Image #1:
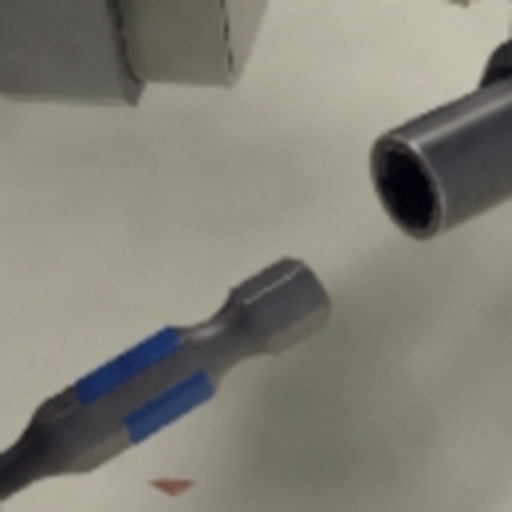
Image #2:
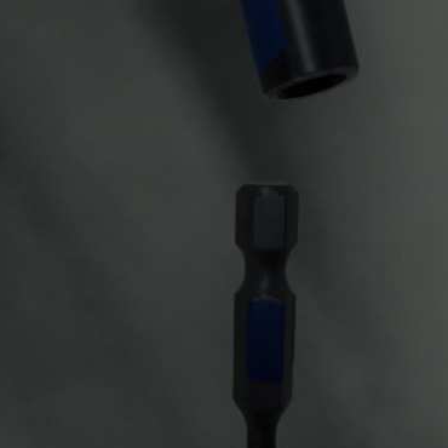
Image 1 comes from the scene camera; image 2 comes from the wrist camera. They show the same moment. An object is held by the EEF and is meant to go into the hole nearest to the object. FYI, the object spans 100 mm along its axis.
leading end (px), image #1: (316, 284)
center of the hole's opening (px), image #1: (405, 189)
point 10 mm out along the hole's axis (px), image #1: (315, 233)
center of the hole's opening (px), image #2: (311, 86)
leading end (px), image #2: (267, 183)
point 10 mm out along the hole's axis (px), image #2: (334, 182)
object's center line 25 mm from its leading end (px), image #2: (262, 394)
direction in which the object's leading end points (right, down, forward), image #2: [0.01, -0.96, -0.27]
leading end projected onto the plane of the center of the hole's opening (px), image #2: (251, 115)
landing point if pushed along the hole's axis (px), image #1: (381, 251)
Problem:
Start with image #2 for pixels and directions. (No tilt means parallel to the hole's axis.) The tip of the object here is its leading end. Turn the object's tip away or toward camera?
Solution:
away
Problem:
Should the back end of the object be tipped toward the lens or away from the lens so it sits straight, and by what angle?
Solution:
Toward the lens, 11°
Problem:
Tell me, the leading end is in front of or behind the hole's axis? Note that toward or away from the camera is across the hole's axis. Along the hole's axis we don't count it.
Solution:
behind
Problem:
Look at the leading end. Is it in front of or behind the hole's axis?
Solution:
behind
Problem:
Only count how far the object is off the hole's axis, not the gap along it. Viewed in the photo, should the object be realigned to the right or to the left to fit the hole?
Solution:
Right
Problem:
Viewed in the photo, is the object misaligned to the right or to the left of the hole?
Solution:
Left
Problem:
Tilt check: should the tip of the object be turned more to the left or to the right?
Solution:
left
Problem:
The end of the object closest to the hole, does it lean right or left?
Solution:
It leans right.
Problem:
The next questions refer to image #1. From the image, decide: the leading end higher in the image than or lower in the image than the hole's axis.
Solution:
lower
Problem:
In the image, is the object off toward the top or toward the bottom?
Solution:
Bottom
